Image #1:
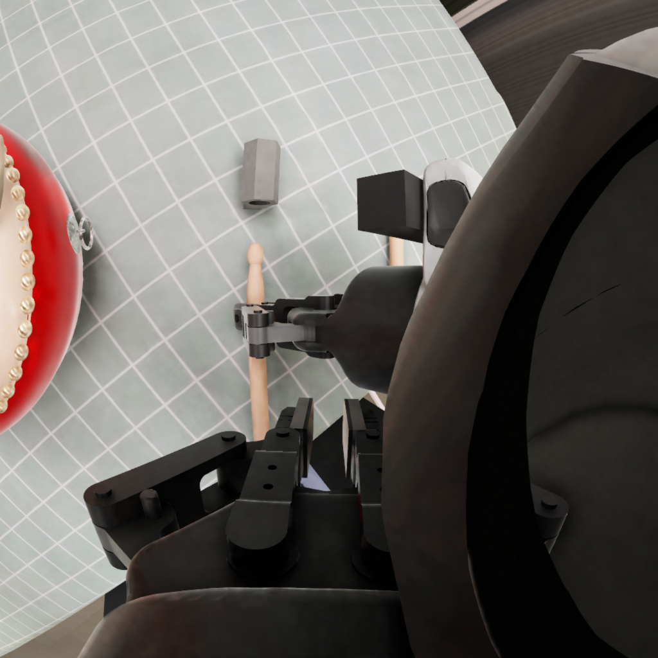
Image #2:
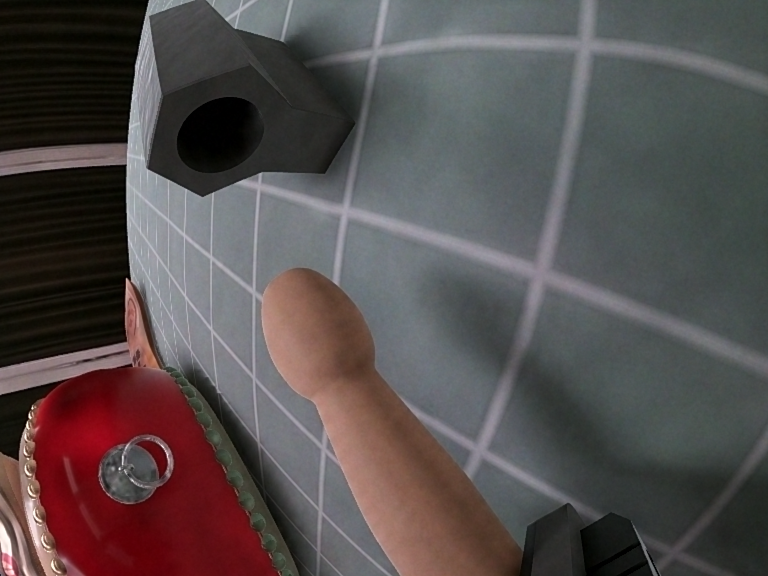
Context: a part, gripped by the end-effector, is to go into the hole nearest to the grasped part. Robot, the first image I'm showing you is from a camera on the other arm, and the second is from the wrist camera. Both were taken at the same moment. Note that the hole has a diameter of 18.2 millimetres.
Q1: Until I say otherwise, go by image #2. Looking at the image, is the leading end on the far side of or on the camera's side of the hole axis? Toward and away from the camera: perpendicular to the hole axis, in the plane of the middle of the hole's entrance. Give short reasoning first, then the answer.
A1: Image #2: leading end at [285, 278], hole at [221, 137]
Image #1: leading end at [255, 242], hole at [259, 203]
Let g be the gap along the axis, d the offset away from image #2's camera, and s the offset to the right in image #2
s ≈ -0.3 mm
In image #2 it looks 22.5 mm out along the axis: 0.61 g + 0.79 d = 22.5
In image #1 it looks 33.2 mm out along the axis: 0.98 g + 0.08 d + 0.19 s = 33.2
Solving: g = 33.7 mm, d = 2.4 mm
Final answer: far side
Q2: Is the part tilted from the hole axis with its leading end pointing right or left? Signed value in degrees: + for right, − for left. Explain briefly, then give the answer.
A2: Leading end at [285, 278]
30 mm back along its center line: [391, 461]
If it were straight, that would be at [389, 462]
The difference has a component of 2.8 px right
At about 7.75 px/mm, that's 2.8 / 7.75 = 0.4 mm
Its back end leans asin(0.4 / 30) = 1° that way, so its leading end points left
Final answer: -1
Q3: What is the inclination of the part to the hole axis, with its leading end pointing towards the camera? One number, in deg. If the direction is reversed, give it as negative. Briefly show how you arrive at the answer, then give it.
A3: If it were straight, the part would be seen about 62° from end-on
It's seen about 61° from end-on
Its back end leans 62 - 61 = 1° towards the camera, so its leading end points away from the camera
Final answer: -1
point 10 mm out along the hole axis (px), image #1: [259, 214]
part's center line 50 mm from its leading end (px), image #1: [255, 302]
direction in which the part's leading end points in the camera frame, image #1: [0.01, -0.99, -0.17]
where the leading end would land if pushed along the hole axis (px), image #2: [223, 146]
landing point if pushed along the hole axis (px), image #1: [256, 203]
